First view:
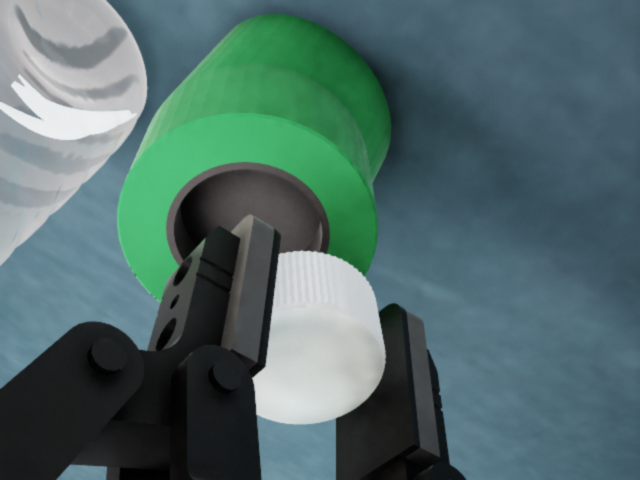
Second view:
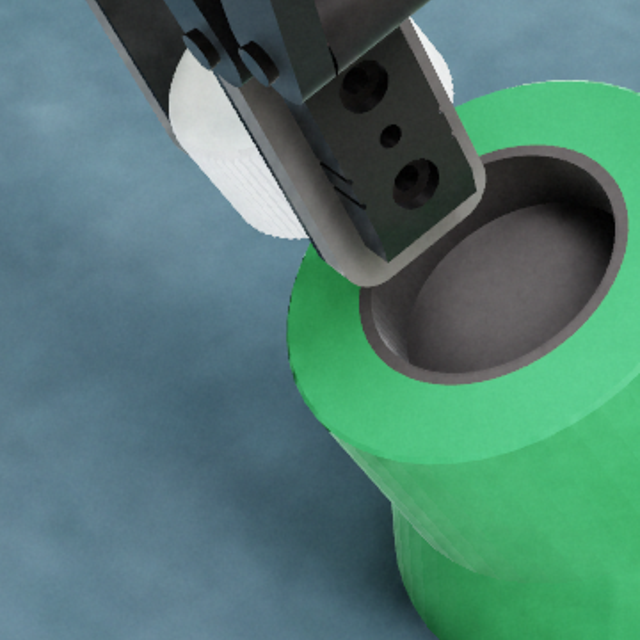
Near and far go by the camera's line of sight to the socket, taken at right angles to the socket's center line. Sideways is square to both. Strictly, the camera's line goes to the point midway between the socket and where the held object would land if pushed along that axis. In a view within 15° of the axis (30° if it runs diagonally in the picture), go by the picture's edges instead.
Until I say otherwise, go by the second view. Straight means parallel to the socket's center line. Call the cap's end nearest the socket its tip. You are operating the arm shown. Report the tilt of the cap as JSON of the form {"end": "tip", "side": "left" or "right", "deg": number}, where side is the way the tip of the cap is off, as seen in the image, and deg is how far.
{"end": "tip", "side": "right", "deg": 2}
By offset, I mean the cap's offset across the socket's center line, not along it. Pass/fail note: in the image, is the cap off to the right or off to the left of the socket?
Off to the left
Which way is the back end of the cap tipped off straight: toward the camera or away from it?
The back end is tipped away from the camera.
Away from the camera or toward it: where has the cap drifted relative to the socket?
Away from it
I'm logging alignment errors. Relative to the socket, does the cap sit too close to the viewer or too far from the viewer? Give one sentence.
It sits too far from the viewer.
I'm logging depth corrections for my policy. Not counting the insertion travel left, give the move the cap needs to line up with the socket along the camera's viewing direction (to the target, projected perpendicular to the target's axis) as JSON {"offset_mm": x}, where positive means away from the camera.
{"offset_mm": -12}
